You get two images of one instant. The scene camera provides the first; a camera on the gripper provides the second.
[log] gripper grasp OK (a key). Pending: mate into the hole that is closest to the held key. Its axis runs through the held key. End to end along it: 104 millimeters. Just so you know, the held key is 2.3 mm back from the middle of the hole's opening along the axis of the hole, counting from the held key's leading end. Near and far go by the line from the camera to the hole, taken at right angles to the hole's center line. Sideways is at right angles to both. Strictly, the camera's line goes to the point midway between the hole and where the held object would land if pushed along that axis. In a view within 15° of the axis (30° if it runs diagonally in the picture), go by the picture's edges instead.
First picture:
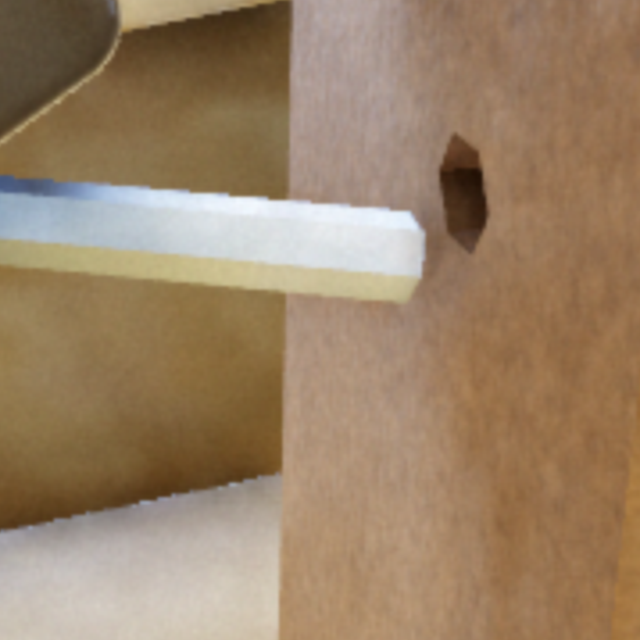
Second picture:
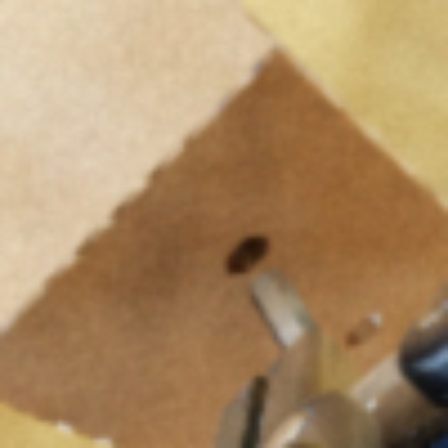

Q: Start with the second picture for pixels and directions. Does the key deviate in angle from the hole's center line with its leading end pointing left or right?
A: right
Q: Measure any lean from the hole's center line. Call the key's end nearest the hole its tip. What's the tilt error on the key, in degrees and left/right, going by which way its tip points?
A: 8° right
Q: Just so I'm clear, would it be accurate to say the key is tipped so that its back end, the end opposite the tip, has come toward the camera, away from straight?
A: Yes
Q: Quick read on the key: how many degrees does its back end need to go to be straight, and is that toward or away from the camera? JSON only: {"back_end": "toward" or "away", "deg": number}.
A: {"back_end": "away", "deg": 8}
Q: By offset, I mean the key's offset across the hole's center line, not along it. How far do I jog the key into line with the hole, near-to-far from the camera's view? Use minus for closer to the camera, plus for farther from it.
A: -4.4 mm
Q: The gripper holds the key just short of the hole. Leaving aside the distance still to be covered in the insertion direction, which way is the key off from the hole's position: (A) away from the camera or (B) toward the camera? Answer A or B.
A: A
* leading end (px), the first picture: (411, 257)
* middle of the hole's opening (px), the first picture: (462, 193)
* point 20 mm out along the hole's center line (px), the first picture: (113, 230)
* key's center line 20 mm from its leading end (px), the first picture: (69, 226)
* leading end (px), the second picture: (265, 283)
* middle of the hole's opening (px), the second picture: (246, 255)
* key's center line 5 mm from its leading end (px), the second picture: (282, 311)
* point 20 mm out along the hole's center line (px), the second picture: (345, 367)
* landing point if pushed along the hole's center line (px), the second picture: (255, 271)
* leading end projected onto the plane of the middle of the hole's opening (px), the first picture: (450, 253)
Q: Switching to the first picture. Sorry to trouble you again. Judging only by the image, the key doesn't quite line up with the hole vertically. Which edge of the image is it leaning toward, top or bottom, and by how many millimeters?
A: Bottom, 3.4 mm
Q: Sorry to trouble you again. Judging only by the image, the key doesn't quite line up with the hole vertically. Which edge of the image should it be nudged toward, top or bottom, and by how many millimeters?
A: Top, 3.4 mm
